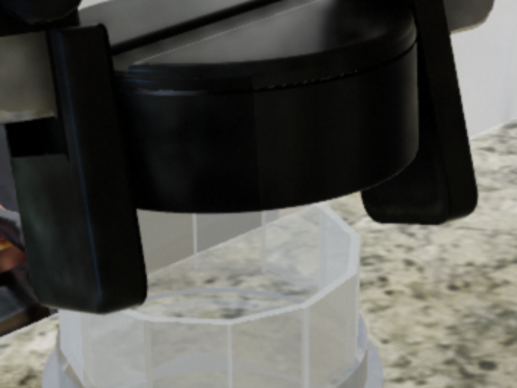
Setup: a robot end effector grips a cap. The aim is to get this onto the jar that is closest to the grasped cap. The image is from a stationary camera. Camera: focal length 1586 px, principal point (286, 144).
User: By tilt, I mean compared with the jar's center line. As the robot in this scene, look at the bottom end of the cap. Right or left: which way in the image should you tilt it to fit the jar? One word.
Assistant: left
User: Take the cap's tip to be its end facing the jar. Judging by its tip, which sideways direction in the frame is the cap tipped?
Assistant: Right
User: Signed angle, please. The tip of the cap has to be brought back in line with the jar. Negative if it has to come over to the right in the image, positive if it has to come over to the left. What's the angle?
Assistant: 2°
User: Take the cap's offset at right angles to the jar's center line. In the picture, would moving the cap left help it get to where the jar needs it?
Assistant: Yes
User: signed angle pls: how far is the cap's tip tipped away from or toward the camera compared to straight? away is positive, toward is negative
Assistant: -6°
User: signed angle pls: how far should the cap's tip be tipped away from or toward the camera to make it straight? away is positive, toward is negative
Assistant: +6°
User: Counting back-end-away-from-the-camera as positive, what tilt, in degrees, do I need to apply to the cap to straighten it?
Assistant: -6 degrees
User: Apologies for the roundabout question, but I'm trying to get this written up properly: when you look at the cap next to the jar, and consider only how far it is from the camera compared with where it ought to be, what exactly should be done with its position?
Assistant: Move it farther from the camera
